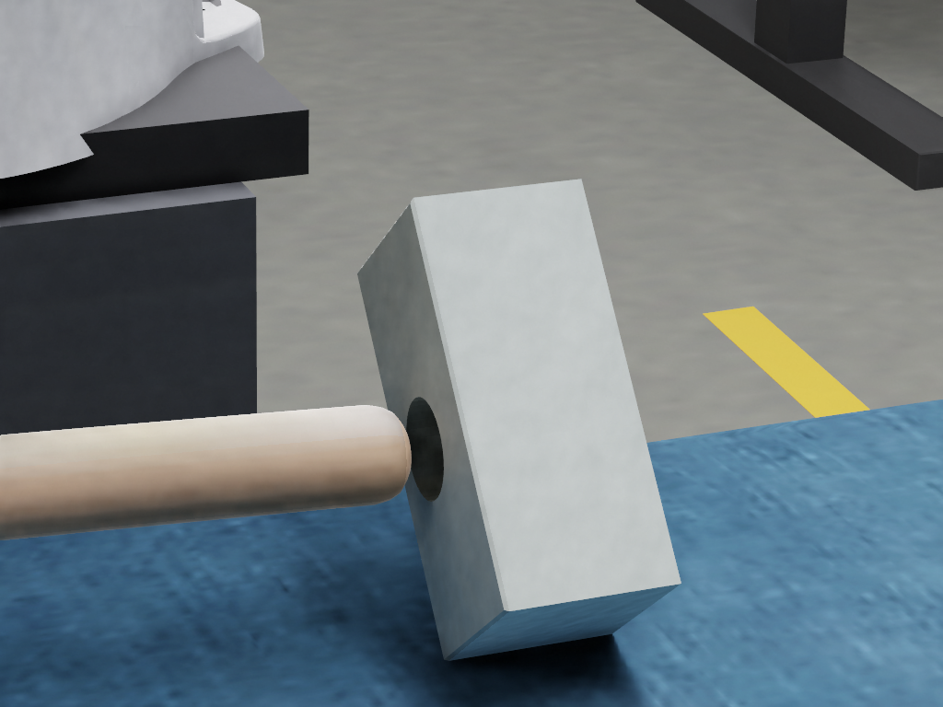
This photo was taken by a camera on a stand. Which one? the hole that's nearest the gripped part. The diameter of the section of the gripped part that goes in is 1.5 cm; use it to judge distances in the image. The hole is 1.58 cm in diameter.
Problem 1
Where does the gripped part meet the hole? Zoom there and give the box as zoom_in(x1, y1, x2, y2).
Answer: zoom_in(100, 160, 600, 660)
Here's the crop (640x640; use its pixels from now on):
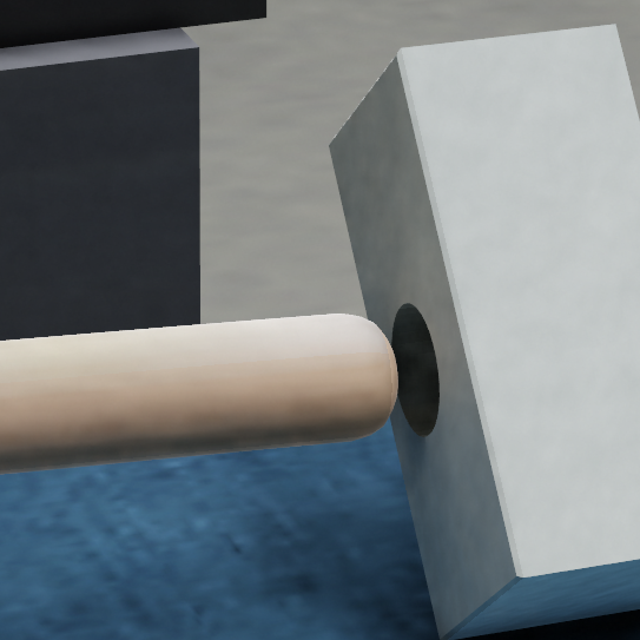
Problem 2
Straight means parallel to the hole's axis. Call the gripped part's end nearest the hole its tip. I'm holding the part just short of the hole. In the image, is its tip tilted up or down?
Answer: Down
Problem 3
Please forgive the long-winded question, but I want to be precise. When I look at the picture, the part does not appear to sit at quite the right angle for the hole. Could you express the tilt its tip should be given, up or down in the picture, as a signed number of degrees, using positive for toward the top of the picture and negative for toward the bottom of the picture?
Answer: +3°
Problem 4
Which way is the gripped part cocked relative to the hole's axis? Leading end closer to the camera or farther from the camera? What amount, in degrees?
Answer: Farther, 1°
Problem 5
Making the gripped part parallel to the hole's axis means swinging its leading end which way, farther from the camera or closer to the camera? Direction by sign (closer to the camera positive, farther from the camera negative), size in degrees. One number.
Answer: 1
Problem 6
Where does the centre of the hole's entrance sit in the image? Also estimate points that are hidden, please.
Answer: (415,370)
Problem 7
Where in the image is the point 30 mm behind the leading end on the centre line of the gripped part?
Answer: (135,396)
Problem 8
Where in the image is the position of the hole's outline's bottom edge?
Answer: (424,438)
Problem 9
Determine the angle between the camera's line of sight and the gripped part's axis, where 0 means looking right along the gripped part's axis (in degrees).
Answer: 71°
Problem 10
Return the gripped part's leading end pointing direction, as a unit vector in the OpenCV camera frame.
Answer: [0.93, -0.08, 0.35]
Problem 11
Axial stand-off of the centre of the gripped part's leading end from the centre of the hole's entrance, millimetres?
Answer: 4 mm
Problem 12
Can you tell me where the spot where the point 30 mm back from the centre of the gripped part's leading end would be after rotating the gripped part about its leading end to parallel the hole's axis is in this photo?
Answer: (136,409)
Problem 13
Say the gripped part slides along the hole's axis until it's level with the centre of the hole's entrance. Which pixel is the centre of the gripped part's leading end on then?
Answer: (415,369)
